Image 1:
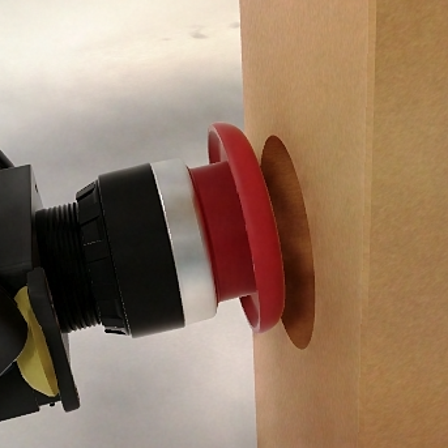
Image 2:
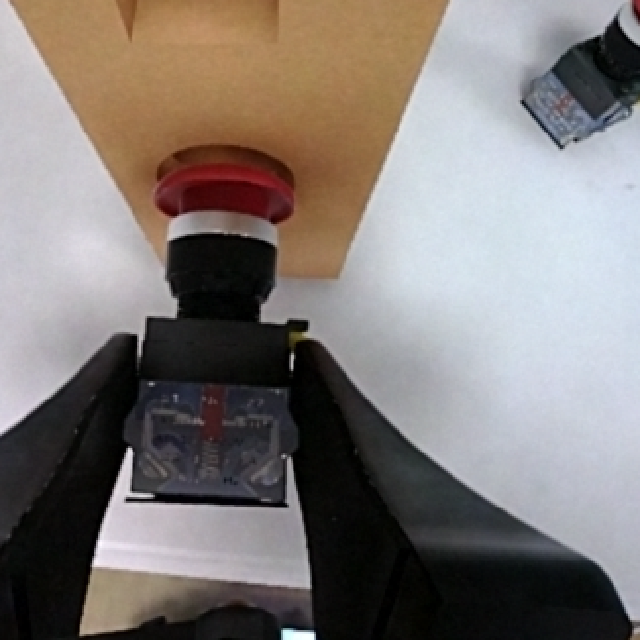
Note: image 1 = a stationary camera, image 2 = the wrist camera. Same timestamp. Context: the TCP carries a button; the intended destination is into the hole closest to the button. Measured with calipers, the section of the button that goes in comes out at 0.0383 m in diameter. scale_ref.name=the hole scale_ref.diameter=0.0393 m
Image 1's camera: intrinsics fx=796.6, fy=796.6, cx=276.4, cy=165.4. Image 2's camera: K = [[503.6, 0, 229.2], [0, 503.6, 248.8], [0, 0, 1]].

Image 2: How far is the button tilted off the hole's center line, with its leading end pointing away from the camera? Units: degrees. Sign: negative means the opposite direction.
-5

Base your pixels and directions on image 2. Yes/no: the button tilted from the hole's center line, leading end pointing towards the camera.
yes

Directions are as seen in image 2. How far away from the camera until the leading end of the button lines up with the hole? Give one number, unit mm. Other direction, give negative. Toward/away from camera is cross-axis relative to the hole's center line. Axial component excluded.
5.2

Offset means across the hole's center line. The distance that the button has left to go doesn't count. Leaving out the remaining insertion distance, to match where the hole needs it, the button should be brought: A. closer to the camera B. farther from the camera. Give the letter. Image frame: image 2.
B

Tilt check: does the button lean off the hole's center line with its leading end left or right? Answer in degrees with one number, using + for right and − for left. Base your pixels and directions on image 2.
-1
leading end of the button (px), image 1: (263, 220)
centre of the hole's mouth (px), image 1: (284, 241)
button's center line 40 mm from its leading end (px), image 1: (37, 272)
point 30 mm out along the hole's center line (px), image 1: (119, 264)
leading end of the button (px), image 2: (225, 186)
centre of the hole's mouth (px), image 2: (225, 183)
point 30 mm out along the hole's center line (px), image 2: (217, 284)
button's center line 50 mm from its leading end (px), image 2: (214, 376)
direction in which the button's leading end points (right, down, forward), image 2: [0.05, -0.96, 0.28]
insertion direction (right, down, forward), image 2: [0.07, -0.93, 0.37]
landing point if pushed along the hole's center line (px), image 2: (226, 174)
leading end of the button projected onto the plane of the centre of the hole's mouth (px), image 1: (284, 217)

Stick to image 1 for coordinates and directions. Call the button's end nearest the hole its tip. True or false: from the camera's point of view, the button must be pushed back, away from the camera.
True
